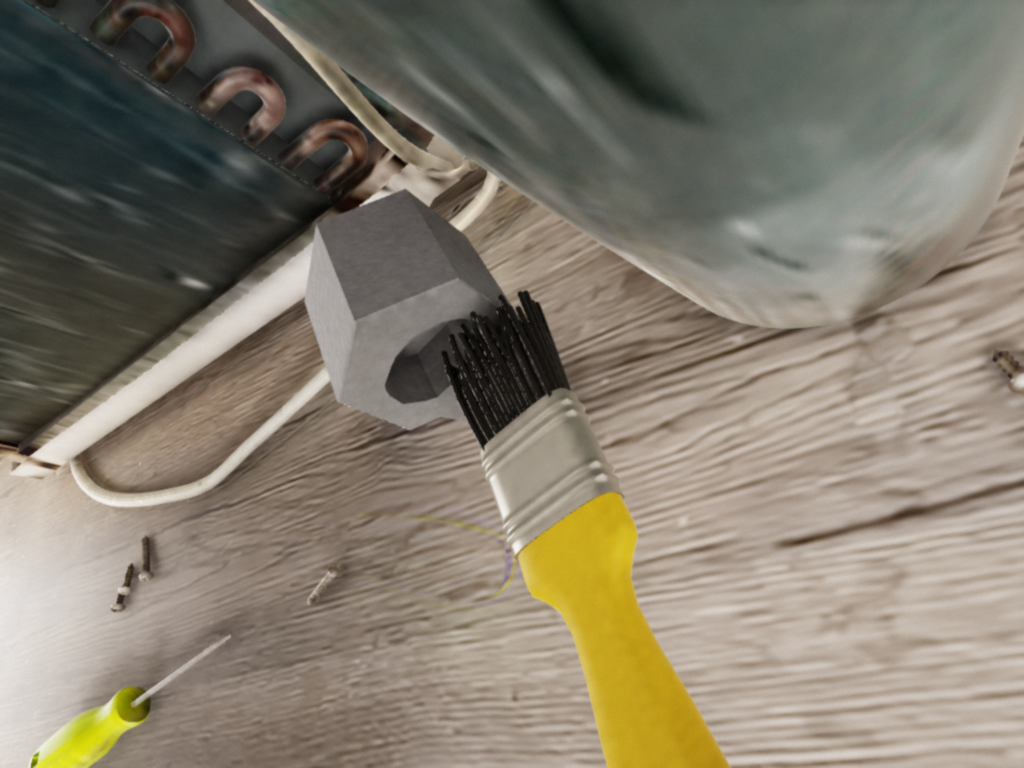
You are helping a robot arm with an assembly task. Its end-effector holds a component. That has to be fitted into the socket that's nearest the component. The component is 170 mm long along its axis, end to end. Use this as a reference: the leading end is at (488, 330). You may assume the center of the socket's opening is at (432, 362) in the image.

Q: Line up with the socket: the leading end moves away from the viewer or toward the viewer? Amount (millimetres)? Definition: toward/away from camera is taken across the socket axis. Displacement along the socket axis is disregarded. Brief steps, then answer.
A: Leading end at (488, 330), socket at (432, 362)
Gap along the axis ≈ 1.4 mm
Pushed straight in, it lands at (486, 326)
Its miss has a component of 6.2 px toward the viewer
Scale that way ≈ 2.73 px/mm
Offset = 6.2 / 2.73 = 2.3 mm
Final answer: 2.3 mm away
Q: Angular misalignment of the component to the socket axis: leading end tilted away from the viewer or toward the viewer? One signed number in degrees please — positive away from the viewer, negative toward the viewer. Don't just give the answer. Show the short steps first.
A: If it were straight, the component would be seen about 47° from end-on
It's seen about 47° from end-on
Its rear end leans 47 - 47 = 0°
Final answer: 0
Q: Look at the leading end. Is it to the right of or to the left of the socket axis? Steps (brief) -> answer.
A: Leading end at (488, 330), socket at (432, 362)
Gap along the axis ≈ 1.4 mm
Pushed straight in, it lands at (486, 326)
Its miss has a component of 64.2 px to the right
Scale that way ≈ 3.95 px/mm
Offset = 64.2 / 3.95 = 16.3 mm
Final answer: Right
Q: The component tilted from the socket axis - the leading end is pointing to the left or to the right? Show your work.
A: Leading end at (488, 330)
50 mm back along its center line: (555, 497)
If it were straight, that would be at (580, 485)
The difference has a component of 27.6 px to the left
At about 4.93 px/mm, that's 27.6 / 4.93 = 5.6 mm
Its rear end leans asin(5.6 / 50) = 6° that way, so its leading end points to the right
Final answer: Right
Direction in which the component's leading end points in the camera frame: [-0.30, -0.73, 0.61]
